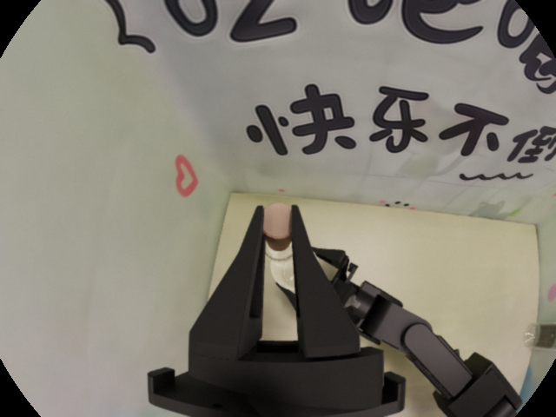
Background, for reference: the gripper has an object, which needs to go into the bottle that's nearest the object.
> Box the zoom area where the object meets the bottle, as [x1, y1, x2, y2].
[220, 200, 320, 300]
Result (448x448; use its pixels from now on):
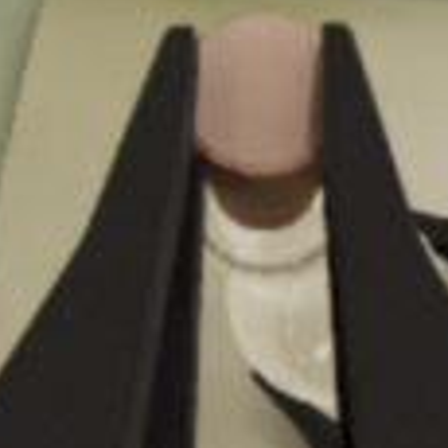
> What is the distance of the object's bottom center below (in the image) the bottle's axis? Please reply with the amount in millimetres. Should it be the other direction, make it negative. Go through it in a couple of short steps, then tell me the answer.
Bottom at (265, 181), bottle at (268, 187)
Gap along the axis ≈ 2.8 mm
Pushed straight in, it lands at (267, 185)
Its miss has a component of 2.0 px up in the image
Scale that way ≈ 6.16 px/mm
Offset = 2.0 / 6.16 = 0.3 mm
=> -0.3
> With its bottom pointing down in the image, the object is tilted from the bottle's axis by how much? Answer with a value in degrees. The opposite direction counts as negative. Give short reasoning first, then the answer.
Bottom at (265, 181)
30 mm back along its center line: (264, 98)
If it were straight, that would be at (232, 132)
The difference has a component of 33.7 px up in the image
At about 7.56 px/mm, that's 33.7 / 7.56 = 4.5 mm
Its rear end leans asin(4.5 / 30) = 9° that way, so its bottom points down in the image
=> 9
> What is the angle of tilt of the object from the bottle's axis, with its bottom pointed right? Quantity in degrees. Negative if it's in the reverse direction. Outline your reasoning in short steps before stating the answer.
Bottom at (265, 181)
30 mm back along its center line: (264, 98)
If it were straight, that would be at (232, 132)
The difference has a component of 30.8 px right
At about 7.78 px/mm, that's 30.8 / 7.78 = 4.0 mm
Its rear end leans asin(4.0 / 30) = 8° that way, so its bottom points left
=> -8
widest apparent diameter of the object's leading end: 108 px
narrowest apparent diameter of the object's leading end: 100 px
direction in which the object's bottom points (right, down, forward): [0.01, 0.49, 0.87]
